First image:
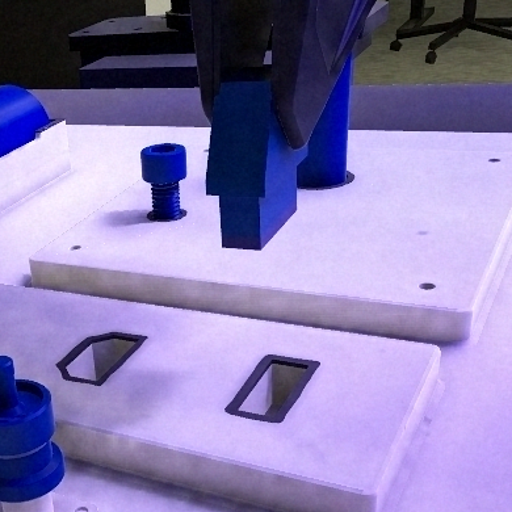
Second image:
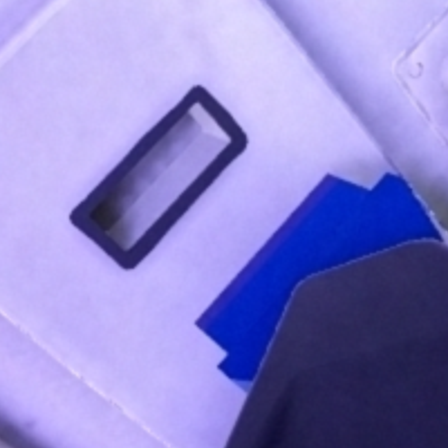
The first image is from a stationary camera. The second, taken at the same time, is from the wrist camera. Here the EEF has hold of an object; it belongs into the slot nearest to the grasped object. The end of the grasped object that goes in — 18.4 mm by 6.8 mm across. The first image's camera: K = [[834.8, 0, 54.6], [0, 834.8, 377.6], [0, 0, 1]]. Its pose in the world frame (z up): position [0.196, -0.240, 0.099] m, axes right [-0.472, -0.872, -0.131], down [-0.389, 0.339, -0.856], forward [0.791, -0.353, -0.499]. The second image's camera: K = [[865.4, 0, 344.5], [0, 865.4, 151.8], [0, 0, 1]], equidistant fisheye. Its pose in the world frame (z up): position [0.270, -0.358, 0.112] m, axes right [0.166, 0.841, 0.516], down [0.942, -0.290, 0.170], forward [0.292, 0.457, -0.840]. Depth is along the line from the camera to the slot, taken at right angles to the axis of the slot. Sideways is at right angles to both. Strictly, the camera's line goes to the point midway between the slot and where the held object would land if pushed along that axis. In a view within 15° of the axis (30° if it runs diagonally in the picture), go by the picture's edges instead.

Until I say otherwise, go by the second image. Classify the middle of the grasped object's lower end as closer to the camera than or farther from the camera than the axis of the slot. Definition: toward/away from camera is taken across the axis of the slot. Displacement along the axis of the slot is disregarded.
Farther

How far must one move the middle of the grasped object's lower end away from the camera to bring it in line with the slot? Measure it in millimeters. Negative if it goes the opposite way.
-2
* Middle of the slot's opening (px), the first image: x=273, y=386
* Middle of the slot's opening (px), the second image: x=162, y=177
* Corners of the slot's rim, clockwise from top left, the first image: x=271, y=359, x=309, y=365, x=274, y=417, x=234, y=409
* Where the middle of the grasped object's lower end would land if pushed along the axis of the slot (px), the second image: x=170, y=197
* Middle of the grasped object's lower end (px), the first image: x=260, y=228
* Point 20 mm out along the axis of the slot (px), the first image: x=273, y=289

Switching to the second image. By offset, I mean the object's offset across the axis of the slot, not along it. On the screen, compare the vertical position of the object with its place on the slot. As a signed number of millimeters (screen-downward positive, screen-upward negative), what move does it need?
-2 mm

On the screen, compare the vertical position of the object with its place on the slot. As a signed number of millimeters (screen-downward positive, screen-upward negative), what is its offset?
+2 mm
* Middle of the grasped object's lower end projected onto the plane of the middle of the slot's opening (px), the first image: x=262, y=381
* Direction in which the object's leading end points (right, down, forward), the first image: [0.15, 0.85, 0.50]
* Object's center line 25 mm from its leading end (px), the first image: x=255, y=76
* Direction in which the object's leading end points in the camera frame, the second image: [-0.53, -0.18, 0.83]
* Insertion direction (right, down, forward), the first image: [0.13, 0.86, 0.50]
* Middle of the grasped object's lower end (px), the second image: x=283, y=269
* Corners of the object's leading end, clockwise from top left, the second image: x=327, y=172, x=367, y=218, x=240, y=364, x=193, y=323

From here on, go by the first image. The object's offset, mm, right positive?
-2 mm

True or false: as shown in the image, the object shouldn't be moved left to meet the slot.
True
